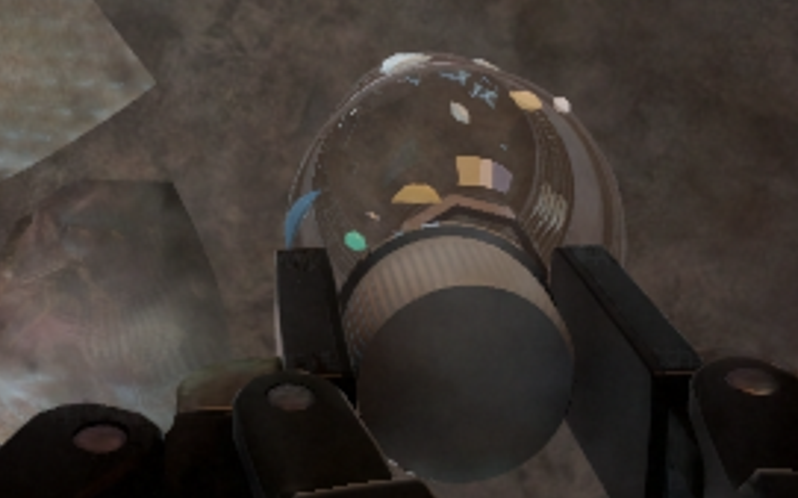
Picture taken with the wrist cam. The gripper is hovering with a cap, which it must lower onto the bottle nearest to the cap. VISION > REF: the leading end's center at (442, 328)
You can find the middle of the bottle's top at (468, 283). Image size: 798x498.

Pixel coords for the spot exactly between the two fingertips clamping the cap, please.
(438, 315)

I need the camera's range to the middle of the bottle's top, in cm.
19.5 cm

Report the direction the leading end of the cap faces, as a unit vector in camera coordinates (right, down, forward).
[-0.05, -0.23, 0.97]

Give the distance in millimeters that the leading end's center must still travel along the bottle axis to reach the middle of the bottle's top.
Hard to tell when looking along the axis: about 19 to 39 mm. A look from the side would help.

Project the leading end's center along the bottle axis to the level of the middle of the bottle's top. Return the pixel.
(435, 289)

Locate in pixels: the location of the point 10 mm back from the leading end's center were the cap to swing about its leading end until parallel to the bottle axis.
(445, 347)

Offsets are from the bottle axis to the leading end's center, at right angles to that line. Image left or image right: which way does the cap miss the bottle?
Image left

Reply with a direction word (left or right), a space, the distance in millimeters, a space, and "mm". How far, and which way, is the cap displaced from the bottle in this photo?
left 5.0 mm

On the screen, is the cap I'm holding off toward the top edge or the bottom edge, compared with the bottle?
bottom

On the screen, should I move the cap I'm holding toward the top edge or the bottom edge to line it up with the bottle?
top

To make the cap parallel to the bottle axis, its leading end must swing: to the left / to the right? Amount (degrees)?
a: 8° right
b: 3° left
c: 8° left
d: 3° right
a

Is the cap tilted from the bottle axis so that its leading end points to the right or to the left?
Left

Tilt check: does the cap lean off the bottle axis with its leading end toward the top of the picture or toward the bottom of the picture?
Up

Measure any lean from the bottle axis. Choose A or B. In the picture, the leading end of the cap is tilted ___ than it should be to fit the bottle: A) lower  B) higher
B
